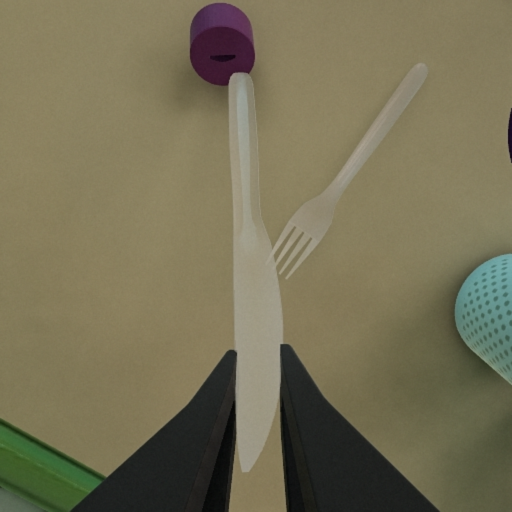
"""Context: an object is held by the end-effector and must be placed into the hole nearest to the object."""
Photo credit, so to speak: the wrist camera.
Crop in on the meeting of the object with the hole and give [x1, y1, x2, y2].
[190, 40, 330, 180]
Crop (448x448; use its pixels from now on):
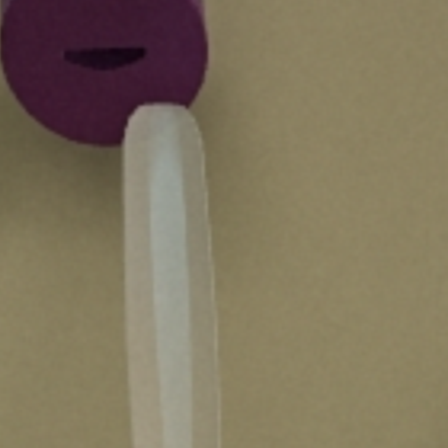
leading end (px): (160, 105)
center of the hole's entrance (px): (104, 59)
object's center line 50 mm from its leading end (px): (174, 342)
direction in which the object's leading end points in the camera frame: [-0.06, -0.88, 0.47]
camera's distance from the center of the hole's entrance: 19.4 cm
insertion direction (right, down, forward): [-0.07, -0.91, 0.40]
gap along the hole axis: 0.29 cm
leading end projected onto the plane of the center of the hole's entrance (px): (159, 92)
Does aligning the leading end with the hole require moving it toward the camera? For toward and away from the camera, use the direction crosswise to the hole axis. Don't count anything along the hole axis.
yes
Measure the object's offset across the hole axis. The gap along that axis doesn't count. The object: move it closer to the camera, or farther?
Closer
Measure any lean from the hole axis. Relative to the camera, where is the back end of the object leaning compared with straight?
Toward the camera
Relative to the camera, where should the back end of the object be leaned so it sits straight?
Away from the camera
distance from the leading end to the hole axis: 0.99 cm
